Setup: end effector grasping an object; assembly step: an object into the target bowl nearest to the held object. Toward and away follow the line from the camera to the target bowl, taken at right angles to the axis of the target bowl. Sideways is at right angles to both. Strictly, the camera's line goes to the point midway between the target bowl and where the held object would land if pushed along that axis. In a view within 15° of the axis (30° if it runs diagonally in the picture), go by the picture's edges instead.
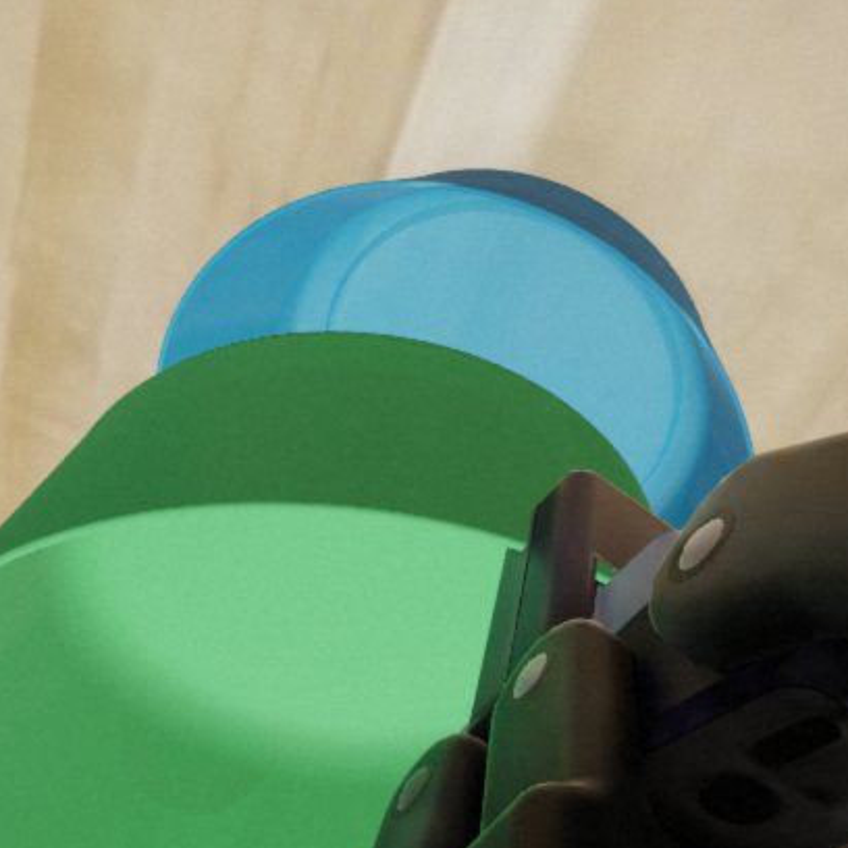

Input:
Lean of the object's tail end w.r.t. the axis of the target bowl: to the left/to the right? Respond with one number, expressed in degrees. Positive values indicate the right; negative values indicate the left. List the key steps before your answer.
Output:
Leading end at (364,565)
30 mm back along its center line: (346,713)
If it were straight, that would be at (296,684)
The difference has a component of 57.6 px to the right
At about 6.83 px/mm, that's 57.6 / 6.83 = 8.4 mm
Its tail end leans asin(8.4 / 30) = 16° that way, so its leading end points to the left
Final answer: 16

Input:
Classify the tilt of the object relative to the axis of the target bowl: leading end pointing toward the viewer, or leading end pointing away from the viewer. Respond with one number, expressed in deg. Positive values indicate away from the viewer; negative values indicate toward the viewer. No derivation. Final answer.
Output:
-4

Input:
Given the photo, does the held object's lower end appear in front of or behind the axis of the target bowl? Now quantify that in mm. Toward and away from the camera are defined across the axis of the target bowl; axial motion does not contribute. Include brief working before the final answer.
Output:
Leading end at (364,565), target bowl at (440,490)
Gap along the axis ≈ 35.1 mm
Pushed straight in, it lands at (424,459)
Its miss has a component of 19.0 px toward the viewer
Scale that way ≈ 4.22 px/mm
Offset = 19.0 / 4.22 = 4.5 mm
Final answer: In front, 4.5 mm

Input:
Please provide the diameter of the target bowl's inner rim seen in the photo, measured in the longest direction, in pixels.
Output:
610 px

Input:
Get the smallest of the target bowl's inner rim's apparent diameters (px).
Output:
496 px

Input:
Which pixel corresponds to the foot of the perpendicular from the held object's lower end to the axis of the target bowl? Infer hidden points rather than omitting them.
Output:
(383,598)

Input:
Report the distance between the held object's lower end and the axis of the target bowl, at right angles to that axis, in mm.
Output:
7.1 mm
